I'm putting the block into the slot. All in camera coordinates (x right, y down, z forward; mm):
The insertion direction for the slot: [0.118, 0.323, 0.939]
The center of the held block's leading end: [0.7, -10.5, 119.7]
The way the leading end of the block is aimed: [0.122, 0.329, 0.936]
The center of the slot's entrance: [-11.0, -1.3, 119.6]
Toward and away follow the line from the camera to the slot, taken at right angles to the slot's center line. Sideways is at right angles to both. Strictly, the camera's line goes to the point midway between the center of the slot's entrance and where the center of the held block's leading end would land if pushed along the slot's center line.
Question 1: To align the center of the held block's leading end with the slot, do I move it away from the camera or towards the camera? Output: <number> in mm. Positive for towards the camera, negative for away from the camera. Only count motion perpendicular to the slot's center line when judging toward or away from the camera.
3.6
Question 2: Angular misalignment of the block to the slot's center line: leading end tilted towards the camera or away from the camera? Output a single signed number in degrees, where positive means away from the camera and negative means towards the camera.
0
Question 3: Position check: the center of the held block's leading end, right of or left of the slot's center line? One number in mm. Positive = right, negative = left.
14.5
